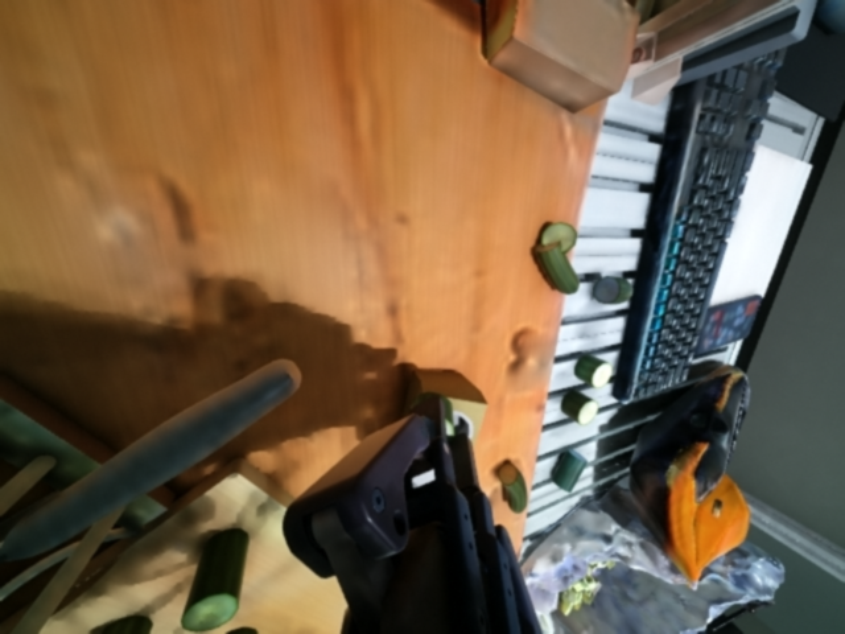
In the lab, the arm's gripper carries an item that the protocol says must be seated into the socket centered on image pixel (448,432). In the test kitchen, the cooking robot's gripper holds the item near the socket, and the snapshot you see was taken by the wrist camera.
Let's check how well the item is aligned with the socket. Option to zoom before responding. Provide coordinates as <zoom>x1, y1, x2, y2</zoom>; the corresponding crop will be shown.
<zoom>340, 300, 500, 460</zoom>
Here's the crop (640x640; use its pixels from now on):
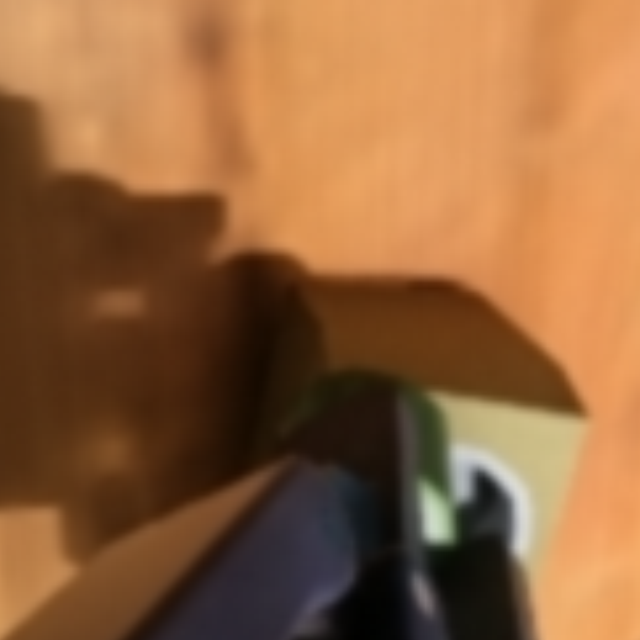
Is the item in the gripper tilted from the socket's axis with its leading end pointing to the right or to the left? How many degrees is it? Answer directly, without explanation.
Right, 9 degrees
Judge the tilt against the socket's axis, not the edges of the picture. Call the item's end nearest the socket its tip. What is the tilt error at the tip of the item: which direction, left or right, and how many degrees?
Right, 9°
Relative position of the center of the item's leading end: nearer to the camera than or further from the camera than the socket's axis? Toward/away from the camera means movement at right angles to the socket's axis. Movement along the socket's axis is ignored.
Nearer
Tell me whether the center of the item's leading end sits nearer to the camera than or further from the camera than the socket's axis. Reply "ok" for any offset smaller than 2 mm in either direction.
Nearer
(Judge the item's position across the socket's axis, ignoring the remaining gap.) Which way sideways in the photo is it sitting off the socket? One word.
left
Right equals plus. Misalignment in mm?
-8.1 mm
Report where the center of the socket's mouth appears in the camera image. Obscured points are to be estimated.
(430, 531)
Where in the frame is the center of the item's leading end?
(363, 441)
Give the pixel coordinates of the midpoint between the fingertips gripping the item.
(402, 494)
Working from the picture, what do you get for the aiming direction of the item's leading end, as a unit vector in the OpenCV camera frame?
[0.06, -0.32, 0.94]
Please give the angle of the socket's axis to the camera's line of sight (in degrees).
39 degrees
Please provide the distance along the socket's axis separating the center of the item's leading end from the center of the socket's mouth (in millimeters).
3.7 mm
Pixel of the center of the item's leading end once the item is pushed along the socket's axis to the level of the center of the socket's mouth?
(361, 429)
